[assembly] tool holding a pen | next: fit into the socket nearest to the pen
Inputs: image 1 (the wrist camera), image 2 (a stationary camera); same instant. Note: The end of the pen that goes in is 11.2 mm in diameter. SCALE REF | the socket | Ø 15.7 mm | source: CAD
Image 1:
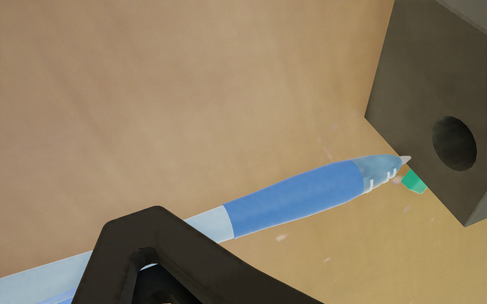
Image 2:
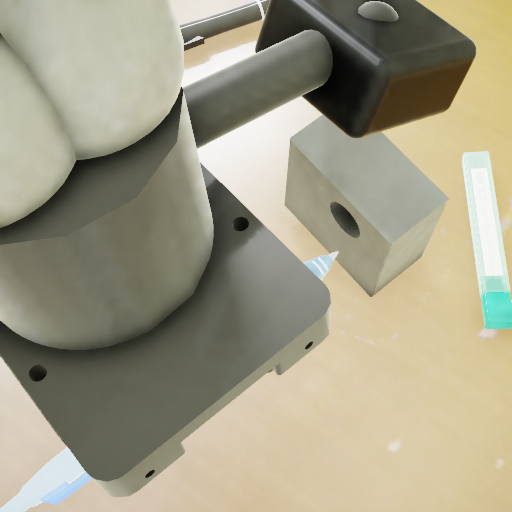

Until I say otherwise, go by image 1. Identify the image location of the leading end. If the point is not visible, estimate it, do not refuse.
(410, 157)

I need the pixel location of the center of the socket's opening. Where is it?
(453, 143)

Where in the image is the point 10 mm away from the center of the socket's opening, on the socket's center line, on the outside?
(423, 154)

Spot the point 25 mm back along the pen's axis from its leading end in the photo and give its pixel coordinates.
(334, 184)

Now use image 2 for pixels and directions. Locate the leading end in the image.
(337, 251)

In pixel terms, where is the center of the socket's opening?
(344, 219)

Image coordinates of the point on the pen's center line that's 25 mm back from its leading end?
(284, 293)

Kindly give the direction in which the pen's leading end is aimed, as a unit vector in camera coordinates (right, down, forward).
[0.77, -0.59, 0.25]

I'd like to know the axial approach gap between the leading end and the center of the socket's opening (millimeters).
9 mm

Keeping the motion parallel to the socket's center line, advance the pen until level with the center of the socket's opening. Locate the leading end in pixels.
(355, 238)

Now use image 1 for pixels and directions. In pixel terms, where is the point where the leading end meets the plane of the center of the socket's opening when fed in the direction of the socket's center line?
(434, 148)

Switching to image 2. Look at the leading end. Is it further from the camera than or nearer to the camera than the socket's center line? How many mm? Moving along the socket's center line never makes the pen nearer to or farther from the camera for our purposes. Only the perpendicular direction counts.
Further, 3 mm

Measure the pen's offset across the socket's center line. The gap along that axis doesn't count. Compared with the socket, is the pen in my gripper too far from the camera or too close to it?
It's too far from the camera.

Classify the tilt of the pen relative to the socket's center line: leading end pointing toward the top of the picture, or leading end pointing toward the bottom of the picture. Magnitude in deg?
Up, 0.5°

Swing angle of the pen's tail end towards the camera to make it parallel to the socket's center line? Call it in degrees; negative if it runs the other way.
+0.4

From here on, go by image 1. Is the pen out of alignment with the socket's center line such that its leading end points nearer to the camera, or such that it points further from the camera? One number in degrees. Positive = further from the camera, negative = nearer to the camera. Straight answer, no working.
-0.6

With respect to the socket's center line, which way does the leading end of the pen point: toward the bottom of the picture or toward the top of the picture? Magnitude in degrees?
Down, 0.2°

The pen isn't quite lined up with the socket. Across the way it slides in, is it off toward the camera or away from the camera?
away
